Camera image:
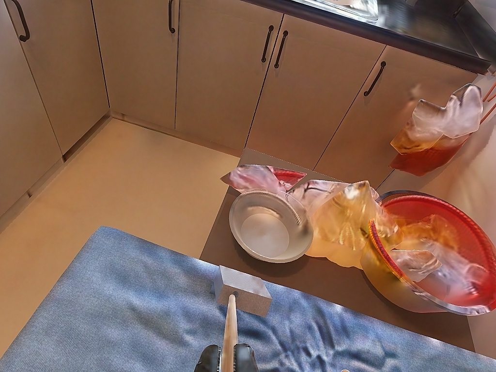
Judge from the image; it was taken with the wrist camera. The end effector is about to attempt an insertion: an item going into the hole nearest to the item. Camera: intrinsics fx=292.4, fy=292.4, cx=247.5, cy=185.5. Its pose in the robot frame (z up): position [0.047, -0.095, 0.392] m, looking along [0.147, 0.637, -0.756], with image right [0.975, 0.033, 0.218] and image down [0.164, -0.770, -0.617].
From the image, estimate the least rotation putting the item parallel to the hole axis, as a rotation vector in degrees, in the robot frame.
[14, 7, 5]
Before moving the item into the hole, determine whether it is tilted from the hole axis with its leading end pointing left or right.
right
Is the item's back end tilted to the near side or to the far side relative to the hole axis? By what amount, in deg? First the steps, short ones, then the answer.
If it were straight, the item would be seen about 24° from end-on
It's seen about 8° from end-on
Its back end leans 24 - 8 = 16° to the near side, so its leading end points to the far side
Answer: 16° to the near side
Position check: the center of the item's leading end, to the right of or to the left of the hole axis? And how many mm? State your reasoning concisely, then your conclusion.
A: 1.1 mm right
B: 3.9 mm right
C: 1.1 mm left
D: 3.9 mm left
Leading end at (232, 297), hole at (235, 294)
Gap along the axis ≈ 7.0 mm
Pushed straight in, it lands at (231, 294)
Its miss has a component of 3.9 px left
Scale that way ≈ 1.0 px/mm
Offset = 3.9 / 1.0 = 3.9 mm
Answer: D
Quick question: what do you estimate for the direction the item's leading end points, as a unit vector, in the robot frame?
[0.13, 0.45, -0.88]
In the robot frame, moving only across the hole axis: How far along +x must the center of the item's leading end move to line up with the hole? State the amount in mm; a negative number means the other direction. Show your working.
Move right ≈ 3.8 mm, along [0.91, 0.32, 0.26]
Move to the far side ≈ 1.3 mm, along [0.41, -0.68, -0.60]
x: 3.8 × 0.91 + 1.3 × 0.41 = 4.0 mm
Answer: 4.0
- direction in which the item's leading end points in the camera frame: [-0.05, 0.22, 0.98]
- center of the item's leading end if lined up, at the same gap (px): (236, 297)
